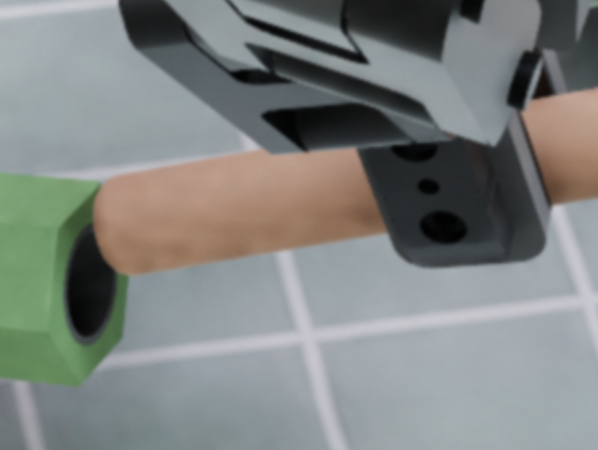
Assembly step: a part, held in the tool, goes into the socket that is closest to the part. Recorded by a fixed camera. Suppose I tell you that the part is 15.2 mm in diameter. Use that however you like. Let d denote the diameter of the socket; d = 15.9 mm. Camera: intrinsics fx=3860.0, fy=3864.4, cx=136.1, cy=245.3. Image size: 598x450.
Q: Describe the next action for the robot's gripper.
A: Swing the part's back end 14 deg down in the image, pivoting on its leading end. Shift the part 8.5 mm down in the image and 5.5 mm farther from the camera. Then slide it straight in.
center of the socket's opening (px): (91, 284)
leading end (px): (108, 228)
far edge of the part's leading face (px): (129, 230)
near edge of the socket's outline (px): (67, 282)
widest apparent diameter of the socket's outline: 106 px
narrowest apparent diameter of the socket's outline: 45 px
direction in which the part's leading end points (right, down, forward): [-0.89, 0.15, 0.43]
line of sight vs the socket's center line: 65 deg
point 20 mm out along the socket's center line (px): (212, 296)
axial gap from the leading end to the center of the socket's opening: 4.6 mm
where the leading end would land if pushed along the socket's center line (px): (80, 225)
